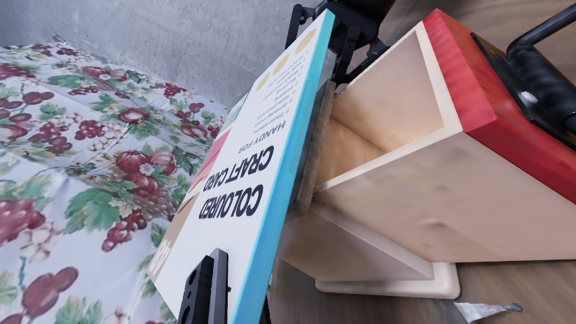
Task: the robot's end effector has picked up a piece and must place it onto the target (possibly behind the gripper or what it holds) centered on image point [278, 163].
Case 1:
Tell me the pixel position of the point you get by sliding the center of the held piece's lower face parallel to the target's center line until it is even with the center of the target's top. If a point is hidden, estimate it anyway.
(275, 170)

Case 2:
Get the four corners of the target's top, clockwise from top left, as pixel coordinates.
(328, 76), (293, 206), (233, 241), (272, 146)

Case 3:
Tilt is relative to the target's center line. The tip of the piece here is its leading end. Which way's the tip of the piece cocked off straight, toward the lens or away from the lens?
Away

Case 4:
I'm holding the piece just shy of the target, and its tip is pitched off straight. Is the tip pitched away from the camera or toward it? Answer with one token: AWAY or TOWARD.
AWAY

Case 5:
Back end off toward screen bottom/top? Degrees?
Toward screen top, 4.0°

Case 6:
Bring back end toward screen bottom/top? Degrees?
Toward screen bottom, 4.0°

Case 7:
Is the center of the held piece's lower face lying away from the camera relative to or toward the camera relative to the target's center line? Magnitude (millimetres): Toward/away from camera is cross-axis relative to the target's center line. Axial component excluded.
Can't tell exactly from this view: somewhere between 5 mm toward and 18 mm away. A closer look or another angle would help.

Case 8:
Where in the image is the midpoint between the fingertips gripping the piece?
(227, 280)

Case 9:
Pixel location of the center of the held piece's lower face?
(241, 151)

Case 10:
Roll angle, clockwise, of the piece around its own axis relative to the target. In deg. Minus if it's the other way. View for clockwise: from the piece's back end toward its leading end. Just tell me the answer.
+4.5

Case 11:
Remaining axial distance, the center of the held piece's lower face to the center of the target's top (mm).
42 mm

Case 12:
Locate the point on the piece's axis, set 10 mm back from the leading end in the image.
(234, 146)

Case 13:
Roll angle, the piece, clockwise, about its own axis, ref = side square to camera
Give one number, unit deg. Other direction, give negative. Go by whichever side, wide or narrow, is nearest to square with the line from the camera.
-28.7

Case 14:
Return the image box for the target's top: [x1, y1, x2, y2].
[233, 76, 328, 241]
